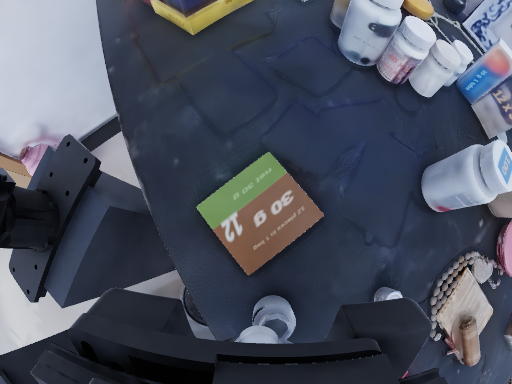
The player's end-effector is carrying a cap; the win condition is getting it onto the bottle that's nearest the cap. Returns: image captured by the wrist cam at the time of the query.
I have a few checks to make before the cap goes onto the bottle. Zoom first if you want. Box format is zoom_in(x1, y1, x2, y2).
zoom_in(230, 260, 340, 370)
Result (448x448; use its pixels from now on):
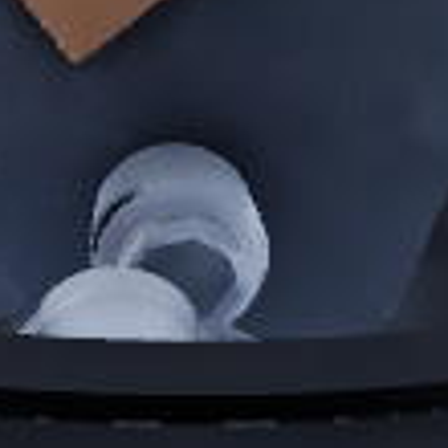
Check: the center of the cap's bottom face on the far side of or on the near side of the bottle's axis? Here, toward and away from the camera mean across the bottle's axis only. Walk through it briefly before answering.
Leading end at (116, 334), bottle at (184, 289)
Gap along the axis ≈ 2.6 mm
Pushed straight on, it lands at (116, 327)
Its miss has a component of 32.4 px to the far side
Scale that way ≈ 5.26 px/mm
Offset = 32.4 / 5.26 = 6.2 mm
Answer: Far side
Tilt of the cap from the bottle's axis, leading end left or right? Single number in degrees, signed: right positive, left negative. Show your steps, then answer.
Leading end at (116, 334)
10 mm back along its center line: (114, 364)
If it were straight, that would be at (116, 360)
The difference has a component of 1.8 px left
At about 6.56 px/mm, that's 1.8 / 6.56 = 0.3 mm
Its back end leans asin(0.3 / 10) = 2° that way, so its leading end points right
Answer: 2
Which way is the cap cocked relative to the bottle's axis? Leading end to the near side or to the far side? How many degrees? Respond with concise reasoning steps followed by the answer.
If it were straight, the cap would be seen about 25° from end-on
It's seen about 30° from end-on
Its back end leans 30 - 25 = 5° to the far side, so its leading end points to the near side
Answer: Near side, 5°
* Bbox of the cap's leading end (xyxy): [34, 263, 199, 399]
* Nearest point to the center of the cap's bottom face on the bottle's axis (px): (185, 295)
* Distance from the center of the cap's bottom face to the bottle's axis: 13.1 mm
